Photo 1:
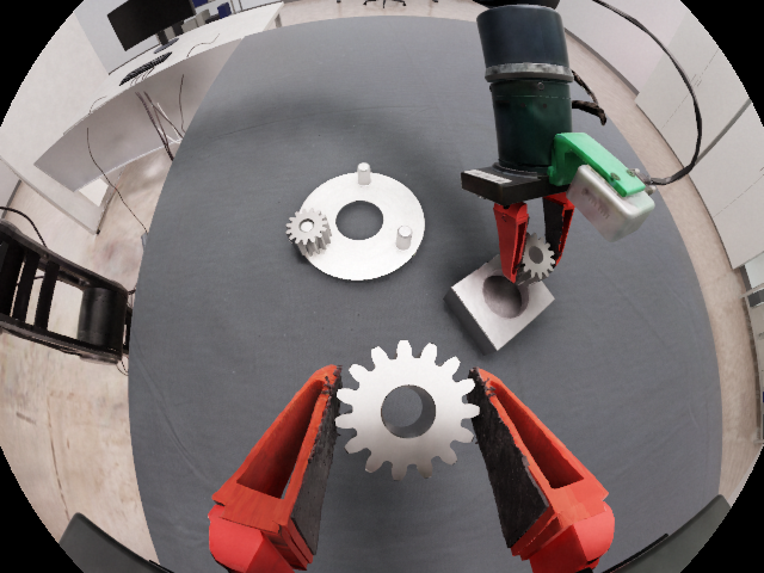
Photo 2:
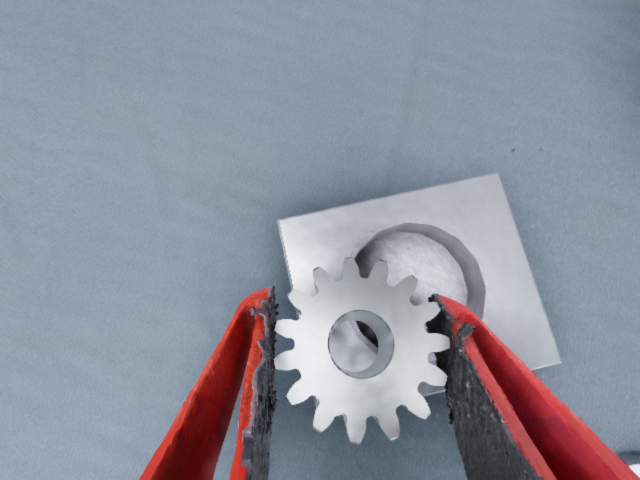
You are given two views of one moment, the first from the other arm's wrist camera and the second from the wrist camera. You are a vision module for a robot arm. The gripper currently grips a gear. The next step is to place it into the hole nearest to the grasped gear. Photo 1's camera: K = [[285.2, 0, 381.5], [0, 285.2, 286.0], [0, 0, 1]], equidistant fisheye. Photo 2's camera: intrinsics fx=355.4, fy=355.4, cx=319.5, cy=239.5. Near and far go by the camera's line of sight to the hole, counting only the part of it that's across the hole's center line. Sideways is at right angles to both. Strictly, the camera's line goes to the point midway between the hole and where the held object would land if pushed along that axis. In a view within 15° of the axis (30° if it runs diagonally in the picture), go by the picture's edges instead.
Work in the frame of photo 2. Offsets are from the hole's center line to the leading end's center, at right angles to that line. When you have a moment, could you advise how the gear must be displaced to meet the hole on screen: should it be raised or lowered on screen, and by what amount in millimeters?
Raised, 17.2 mm
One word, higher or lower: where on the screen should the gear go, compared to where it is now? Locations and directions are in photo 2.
higher
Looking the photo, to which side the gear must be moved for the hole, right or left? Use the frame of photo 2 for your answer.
Right
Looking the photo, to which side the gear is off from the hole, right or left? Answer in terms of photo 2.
Left
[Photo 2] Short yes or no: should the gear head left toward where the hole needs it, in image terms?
No
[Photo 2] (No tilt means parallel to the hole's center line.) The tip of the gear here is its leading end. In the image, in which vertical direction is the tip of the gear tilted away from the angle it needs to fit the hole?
Down
